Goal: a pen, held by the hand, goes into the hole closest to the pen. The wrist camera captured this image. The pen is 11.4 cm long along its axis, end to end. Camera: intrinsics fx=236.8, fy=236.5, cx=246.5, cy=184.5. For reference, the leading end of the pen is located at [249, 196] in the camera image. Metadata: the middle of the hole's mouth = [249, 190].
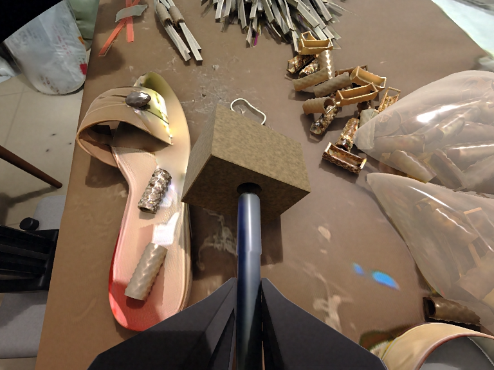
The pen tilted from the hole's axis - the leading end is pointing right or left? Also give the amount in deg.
1° right
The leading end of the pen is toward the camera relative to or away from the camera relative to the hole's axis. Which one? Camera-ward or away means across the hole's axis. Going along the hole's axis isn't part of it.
Away
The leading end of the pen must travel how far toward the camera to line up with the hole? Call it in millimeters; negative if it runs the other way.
3.7
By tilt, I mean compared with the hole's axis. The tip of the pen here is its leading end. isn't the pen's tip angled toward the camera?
yes
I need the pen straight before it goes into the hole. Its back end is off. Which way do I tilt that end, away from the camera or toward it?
Toward the camera.
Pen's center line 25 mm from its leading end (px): [249, 236]
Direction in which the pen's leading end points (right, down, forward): [0.00, -0.85, 0.52]
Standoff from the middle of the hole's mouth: 1.7 mm
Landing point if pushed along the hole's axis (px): [248, 193]
